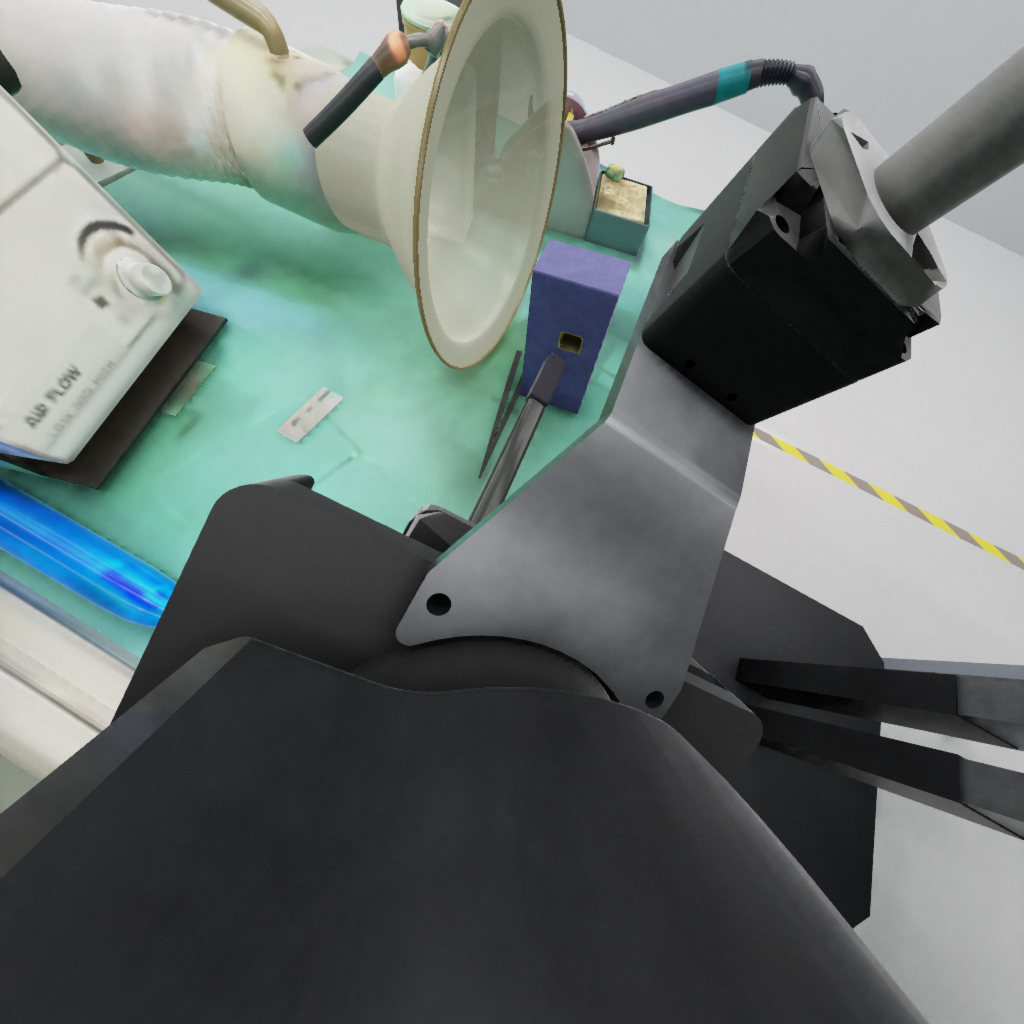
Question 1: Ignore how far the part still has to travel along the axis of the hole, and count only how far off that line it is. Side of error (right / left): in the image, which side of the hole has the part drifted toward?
Left
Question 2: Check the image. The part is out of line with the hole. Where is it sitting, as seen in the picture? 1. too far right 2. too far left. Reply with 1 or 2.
2
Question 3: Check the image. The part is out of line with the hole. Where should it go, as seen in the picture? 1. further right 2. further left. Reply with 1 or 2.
1
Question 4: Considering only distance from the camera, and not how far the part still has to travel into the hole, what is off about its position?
It is too close to the camera
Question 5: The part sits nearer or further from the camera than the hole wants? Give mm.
Nearer, 4 mm.
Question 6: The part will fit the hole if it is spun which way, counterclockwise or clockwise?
counterclockwise
